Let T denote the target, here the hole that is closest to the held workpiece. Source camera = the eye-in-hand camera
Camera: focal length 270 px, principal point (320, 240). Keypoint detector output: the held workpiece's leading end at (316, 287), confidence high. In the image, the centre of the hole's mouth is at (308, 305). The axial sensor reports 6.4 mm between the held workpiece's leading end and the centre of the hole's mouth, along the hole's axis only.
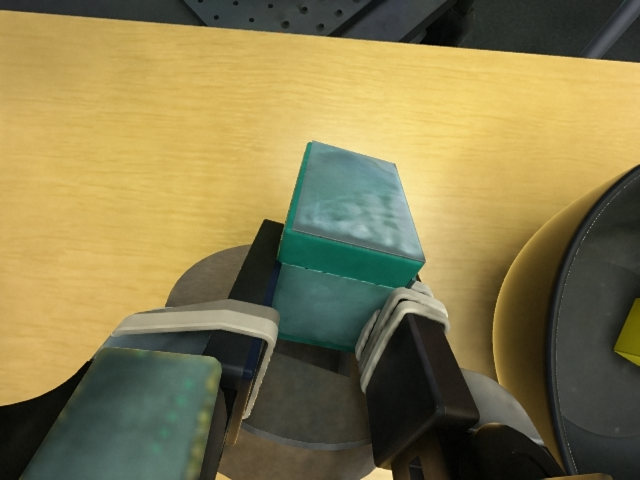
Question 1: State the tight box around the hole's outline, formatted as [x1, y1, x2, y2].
[235, 260, 355, 377]
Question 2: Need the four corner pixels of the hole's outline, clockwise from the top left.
(282, 260), (355, 284), (349, 377), (235, 338)
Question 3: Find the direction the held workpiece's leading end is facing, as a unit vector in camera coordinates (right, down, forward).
[-0.25, 0.72, 0.65]
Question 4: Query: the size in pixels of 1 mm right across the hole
3.1
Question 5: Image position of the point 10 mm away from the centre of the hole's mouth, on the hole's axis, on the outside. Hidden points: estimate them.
(317, 280)
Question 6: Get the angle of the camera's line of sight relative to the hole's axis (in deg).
52°
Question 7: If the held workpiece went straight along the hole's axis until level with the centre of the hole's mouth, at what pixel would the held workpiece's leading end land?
(310, 302)
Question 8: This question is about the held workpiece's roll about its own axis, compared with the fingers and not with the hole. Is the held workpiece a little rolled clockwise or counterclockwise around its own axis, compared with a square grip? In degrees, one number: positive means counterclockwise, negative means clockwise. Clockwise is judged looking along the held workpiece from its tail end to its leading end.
1
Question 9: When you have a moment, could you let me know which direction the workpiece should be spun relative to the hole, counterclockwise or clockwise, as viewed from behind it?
Clockwise
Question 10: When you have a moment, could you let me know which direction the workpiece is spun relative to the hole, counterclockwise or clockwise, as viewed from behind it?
Counterclockwise
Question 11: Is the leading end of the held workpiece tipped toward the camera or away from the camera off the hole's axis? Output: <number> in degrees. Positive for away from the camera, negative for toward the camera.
16
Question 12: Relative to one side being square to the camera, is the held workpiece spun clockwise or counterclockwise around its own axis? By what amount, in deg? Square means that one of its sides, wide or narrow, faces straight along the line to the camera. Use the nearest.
Counterclockwise, 12°
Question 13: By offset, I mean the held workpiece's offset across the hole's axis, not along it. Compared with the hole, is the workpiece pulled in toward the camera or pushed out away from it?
Pushed out
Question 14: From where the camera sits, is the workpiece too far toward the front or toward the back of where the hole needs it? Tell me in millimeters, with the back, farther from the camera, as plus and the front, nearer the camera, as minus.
+1.8 mm
